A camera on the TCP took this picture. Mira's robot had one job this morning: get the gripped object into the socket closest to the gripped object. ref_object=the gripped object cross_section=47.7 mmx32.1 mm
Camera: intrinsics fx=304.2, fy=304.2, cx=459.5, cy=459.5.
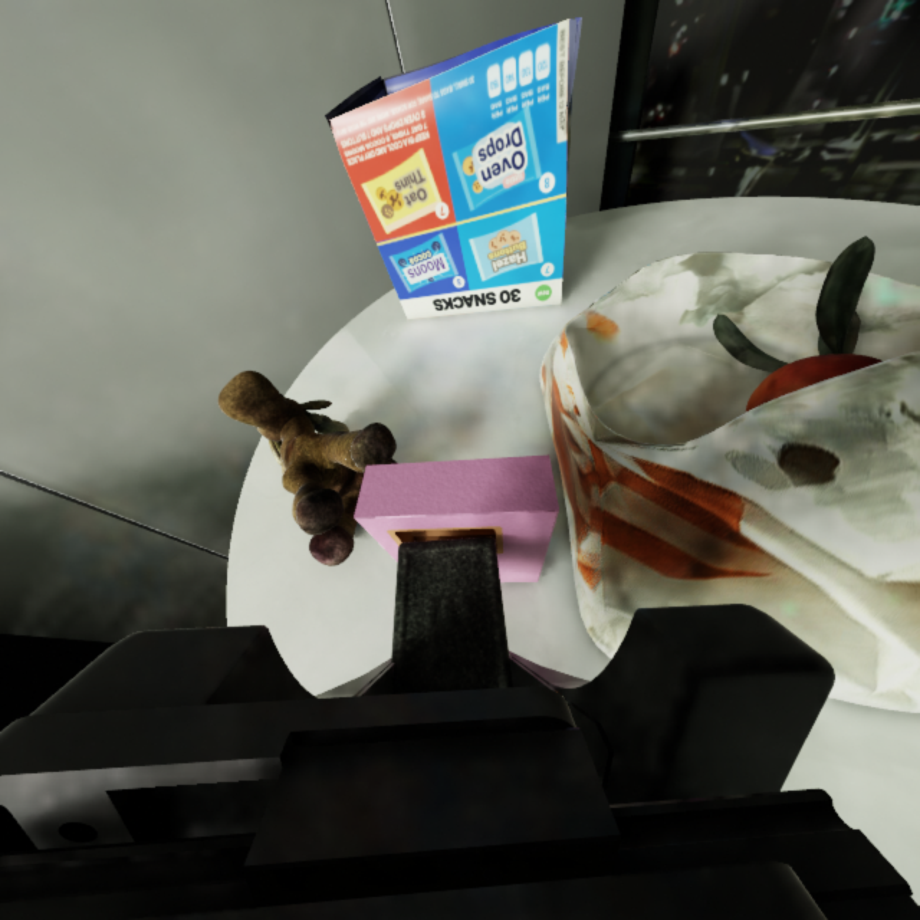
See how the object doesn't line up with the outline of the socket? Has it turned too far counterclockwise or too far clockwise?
clockwise
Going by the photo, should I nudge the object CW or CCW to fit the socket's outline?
Nudge it 5° CCW.
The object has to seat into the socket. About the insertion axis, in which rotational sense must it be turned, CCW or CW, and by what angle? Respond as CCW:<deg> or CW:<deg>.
CCW:5
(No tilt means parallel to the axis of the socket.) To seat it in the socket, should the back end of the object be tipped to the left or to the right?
left
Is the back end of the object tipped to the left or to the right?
right
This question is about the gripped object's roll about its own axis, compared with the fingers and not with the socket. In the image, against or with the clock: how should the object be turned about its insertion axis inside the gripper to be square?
with the clock
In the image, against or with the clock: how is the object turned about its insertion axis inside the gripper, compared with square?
against the clock
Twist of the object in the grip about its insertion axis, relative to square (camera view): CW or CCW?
CCW
